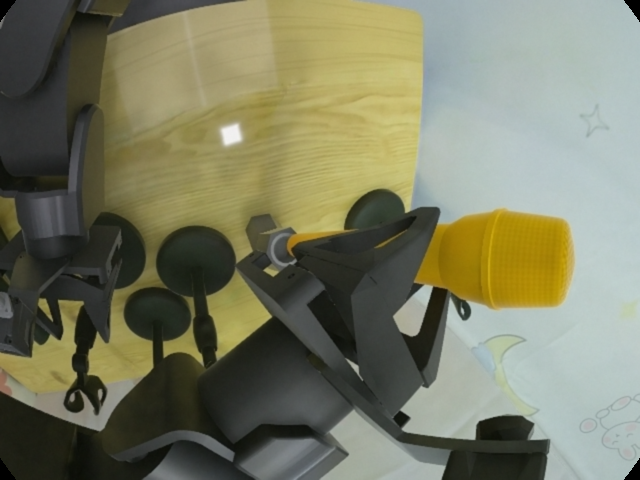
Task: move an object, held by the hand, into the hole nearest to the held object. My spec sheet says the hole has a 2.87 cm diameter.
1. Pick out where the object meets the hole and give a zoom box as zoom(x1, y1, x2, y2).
zoom(240, 210, 340, 310)
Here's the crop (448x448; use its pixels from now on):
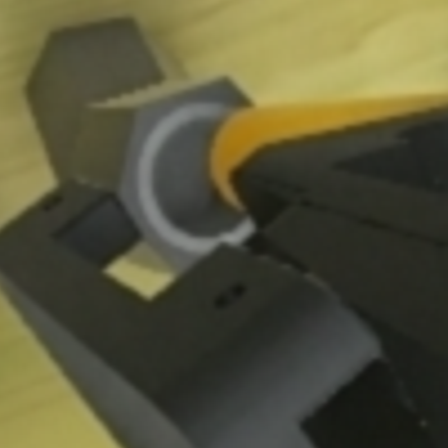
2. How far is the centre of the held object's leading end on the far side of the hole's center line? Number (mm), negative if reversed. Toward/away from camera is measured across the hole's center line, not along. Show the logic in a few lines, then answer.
Leading end at (254, 159), hole at (207, 177)
Gap along the axis ≈ 11.0 mm
Pushed straight in, it lands at (234, 157)
Its miss has a component of 24.4 px away from the camera
Scale that way ≈ 3.81 px/mm
Offset = 24.4 / 3.81 = 6.4 mm
=> 6.4
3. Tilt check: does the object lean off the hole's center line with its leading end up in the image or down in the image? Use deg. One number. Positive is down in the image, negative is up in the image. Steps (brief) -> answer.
Leading end at (254, 159)
10 mm back along its center line: (275, 160)
If it were straight, that would be at (275, 160)
The difference has a component of 0.2 px down in the image
At about 4.5 px/mm, that's 0.2 / 4.5 = 0.0 mm
Its tail end leans asin(0.0 / 10) = 0° that way
=> 0
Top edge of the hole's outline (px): (212, 117)
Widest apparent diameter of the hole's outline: 122 px
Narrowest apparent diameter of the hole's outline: 110 px
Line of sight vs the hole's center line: 25 degrees
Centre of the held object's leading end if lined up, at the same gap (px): (228, 180)
